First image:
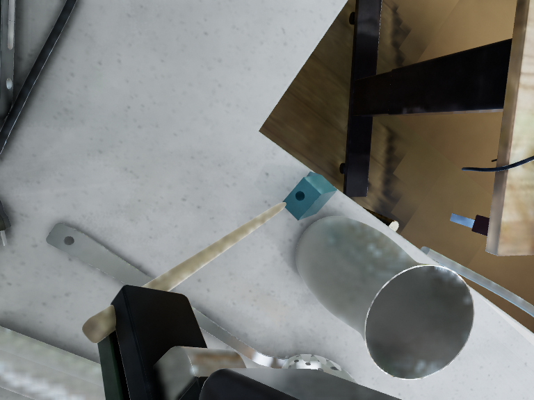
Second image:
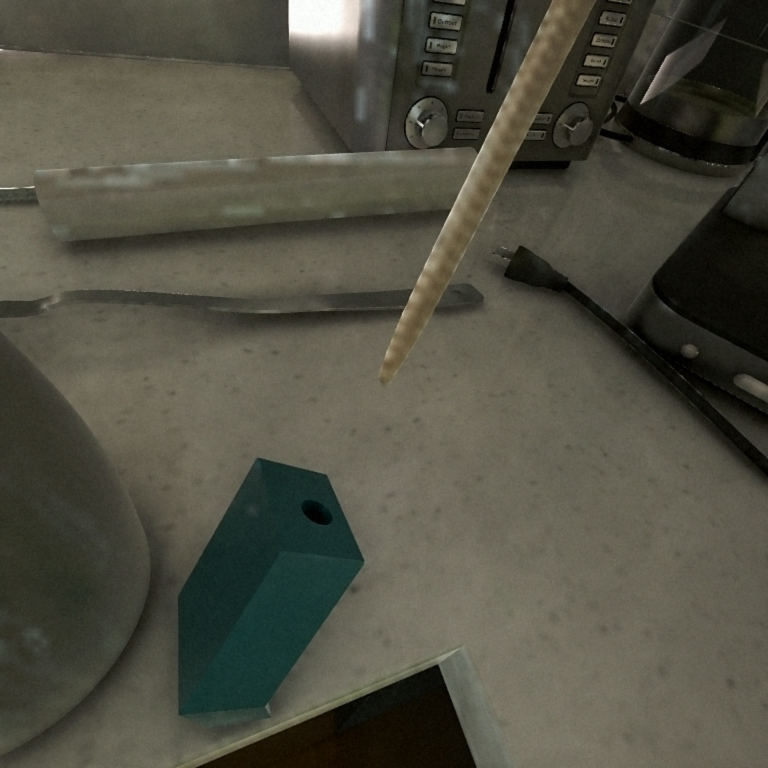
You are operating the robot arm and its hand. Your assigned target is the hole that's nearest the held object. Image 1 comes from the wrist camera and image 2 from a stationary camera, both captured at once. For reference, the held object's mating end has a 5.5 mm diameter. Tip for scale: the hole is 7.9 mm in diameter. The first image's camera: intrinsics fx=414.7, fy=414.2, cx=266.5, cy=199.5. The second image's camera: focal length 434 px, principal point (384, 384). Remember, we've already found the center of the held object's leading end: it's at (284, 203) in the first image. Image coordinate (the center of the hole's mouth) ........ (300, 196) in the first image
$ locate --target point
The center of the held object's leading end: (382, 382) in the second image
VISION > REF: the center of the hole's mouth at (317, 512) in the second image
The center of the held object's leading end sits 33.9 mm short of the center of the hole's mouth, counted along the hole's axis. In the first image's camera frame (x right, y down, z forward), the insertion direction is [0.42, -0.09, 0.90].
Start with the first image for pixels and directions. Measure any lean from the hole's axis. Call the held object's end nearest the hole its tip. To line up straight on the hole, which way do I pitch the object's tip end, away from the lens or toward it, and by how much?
Toward the lens, 9°
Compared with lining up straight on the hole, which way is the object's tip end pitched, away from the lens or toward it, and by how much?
Away from the lens, 9°
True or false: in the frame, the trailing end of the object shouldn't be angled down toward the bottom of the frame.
True
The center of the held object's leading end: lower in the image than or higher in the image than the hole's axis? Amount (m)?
0.0030 m lower
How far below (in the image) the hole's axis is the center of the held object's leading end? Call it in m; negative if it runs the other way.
0.0030
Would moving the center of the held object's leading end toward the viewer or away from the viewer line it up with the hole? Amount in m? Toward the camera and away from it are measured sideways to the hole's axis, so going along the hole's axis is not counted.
0.0001 m away
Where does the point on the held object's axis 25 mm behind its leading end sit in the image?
(276, 209)
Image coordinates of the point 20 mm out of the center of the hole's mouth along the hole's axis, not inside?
(290, 198)
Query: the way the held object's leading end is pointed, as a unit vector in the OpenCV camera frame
[0.27, -0.14, 0.95]
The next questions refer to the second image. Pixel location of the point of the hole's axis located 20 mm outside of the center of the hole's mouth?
(361, 442)
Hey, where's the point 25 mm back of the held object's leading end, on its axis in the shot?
(437, 272)
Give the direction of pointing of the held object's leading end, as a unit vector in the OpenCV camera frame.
[-0.42, 0.83, 0.38]
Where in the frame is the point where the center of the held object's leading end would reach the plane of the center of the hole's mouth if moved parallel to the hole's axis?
(305, 505)
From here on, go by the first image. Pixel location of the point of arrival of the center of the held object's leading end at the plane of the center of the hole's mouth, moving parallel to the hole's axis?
(300, 199)
